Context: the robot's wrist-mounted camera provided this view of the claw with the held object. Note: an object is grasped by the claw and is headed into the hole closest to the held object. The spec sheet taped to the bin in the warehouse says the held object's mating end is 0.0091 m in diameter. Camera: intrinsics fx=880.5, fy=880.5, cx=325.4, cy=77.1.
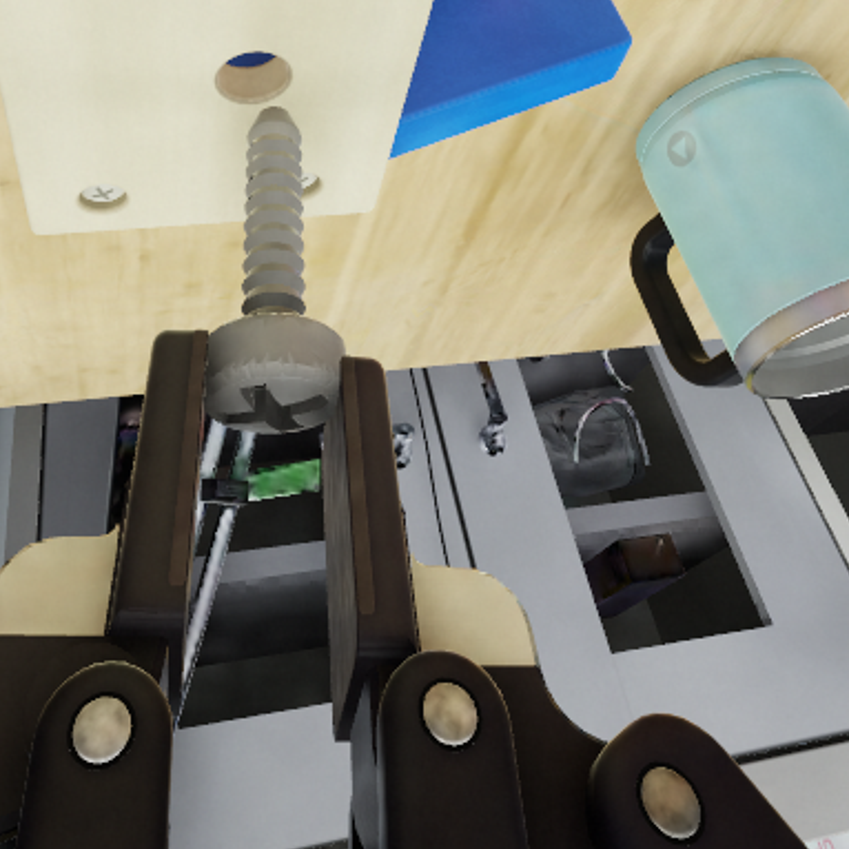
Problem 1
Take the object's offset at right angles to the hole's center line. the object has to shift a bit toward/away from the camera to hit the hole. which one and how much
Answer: toward, 4.5 mm
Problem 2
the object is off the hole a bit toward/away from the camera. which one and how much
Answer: away, 4.5 mm
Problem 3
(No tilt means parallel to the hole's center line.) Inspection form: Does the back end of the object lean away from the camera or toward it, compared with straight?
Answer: The back end leans 2° toward the camera.
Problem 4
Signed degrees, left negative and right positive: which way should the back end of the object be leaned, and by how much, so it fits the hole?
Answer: +7°
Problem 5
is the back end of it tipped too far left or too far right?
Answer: left
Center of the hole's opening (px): [253, 79]
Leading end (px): [274, 117]
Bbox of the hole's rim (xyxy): [217, 54, 289, 102]
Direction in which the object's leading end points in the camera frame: [-0.04, -0.72, 0.69]
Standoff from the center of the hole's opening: 5.2 mm
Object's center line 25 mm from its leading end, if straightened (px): [294, 245]
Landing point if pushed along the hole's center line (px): [270, 94]
